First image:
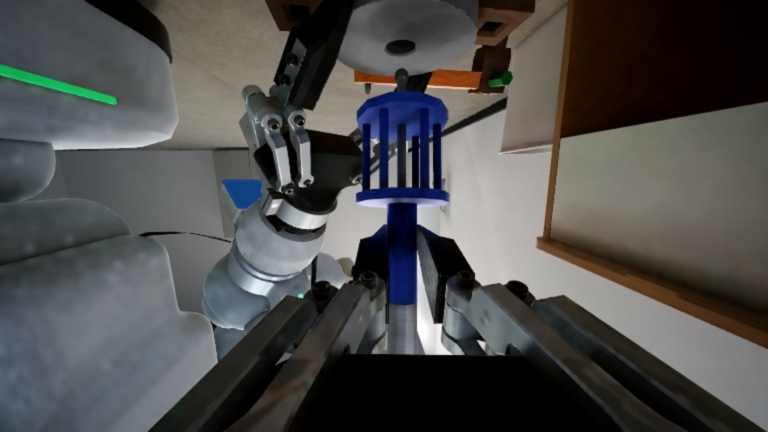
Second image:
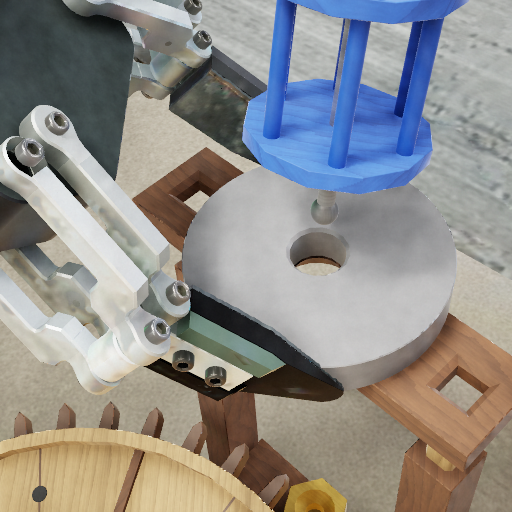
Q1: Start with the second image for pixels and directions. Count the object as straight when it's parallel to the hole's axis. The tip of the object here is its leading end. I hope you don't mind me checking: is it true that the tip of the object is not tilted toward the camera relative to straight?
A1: No
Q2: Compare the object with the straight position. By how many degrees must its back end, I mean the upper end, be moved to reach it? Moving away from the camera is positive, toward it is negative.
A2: -12°
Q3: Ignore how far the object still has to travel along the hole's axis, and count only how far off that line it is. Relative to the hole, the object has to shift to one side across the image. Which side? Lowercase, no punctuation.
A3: left
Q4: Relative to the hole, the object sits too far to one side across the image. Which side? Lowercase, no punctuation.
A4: right
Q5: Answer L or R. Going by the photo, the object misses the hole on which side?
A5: R
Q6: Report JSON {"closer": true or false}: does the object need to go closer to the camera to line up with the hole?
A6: {"closer": true}
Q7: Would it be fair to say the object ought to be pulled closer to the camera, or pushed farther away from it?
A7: pulled
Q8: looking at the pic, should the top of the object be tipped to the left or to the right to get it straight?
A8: left
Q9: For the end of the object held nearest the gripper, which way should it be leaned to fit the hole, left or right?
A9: left
